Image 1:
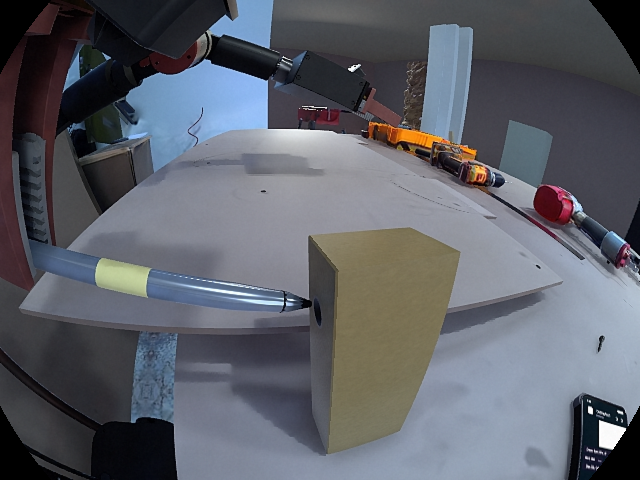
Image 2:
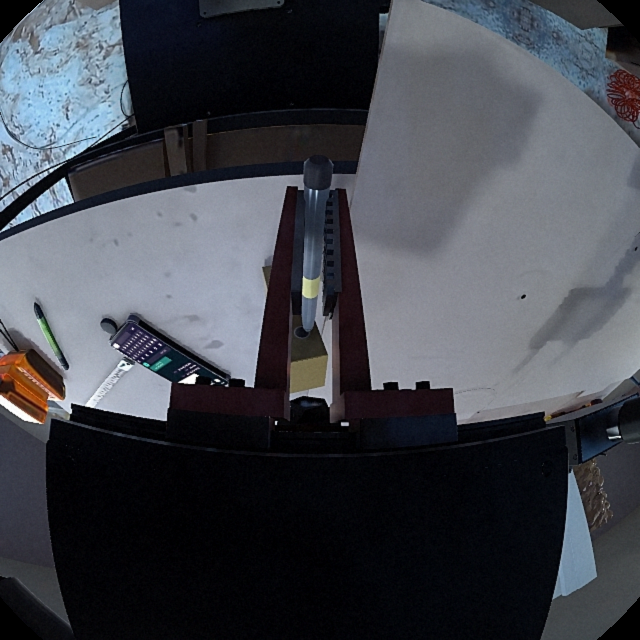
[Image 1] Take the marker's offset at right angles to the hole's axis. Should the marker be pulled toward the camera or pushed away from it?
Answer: pulled

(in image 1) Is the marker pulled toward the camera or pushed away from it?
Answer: pushed

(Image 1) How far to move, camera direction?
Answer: 2 mm toward the camera.

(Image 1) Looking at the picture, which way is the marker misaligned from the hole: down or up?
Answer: Up

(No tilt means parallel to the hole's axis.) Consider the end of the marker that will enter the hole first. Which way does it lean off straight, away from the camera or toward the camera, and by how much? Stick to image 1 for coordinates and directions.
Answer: Away from the camera, 13°

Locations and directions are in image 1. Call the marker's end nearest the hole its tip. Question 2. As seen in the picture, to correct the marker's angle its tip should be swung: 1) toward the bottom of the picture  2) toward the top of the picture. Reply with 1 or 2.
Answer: 2
